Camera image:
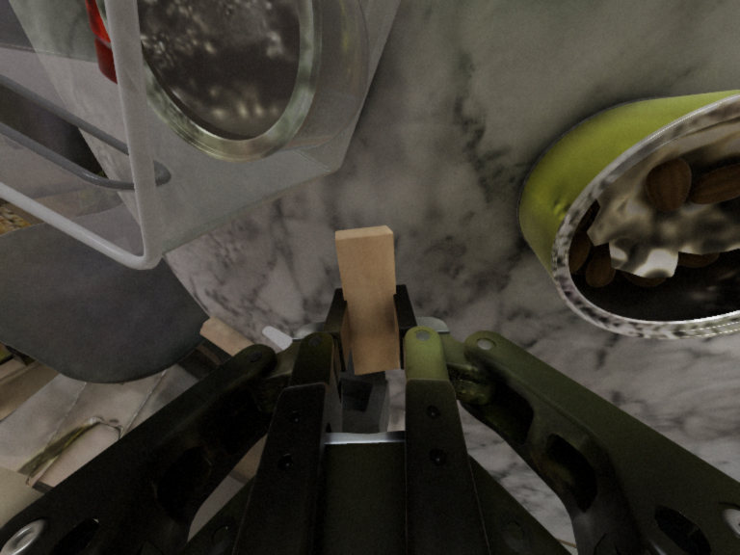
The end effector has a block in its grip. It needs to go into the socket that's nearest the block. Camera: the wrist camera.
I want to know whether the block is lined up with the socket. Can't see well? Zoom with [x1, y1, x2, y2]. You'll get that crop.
[240, 150, 530, 440]
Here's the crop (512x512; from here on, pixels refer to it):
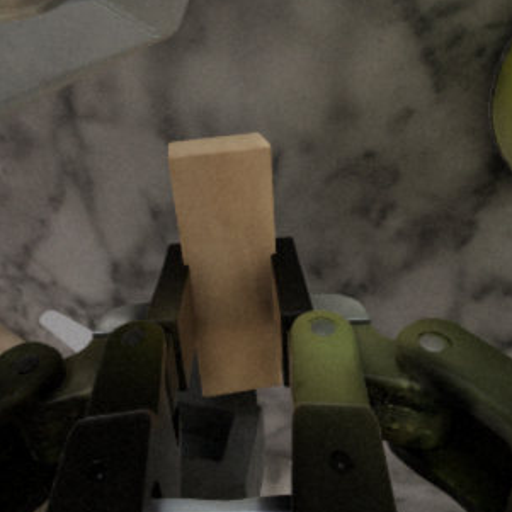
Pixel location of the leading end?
(239, 374)
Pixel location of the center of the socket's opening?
(189, 428)
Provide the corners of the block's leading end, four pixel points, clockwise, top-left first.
(200, 364), (272, 353), (282, 385), (203, 398)
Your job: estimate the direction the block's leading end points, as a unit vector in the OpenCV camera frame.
[0.08, 0.91, 0.41]
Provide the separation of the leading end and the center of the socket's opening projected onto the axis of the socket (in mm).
17 mm
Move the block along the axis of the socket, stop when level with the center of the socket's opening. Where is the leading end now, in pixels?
(243, 409)
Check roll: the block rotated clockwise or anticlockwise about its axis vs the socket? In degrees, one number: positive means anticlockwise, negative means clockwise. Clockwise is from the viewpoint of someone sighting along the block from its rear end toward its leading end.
23
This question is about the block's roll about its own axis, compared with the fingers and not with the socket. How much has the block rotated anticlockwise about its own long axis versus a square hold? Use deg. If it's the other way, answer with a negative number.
8
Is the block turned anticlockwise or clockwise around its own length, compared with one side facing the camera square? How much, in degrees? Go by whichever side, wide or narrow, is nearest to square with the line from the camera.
Anticlockwise, 4 degrees
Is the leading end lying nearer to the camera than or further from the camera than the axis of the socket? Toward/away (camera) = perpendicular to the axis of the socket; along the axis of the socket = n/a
Further
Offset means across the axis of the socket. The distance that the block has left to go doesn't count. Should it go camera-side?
Yes.
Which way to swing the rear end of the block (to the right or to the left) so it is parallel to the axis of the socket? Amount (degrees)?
Left, 1 degree
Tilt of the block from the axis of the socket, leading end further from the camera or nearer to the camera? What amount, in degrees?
Nearer, 6 degrees
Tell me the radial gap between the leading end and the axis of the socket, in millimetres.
19 mm
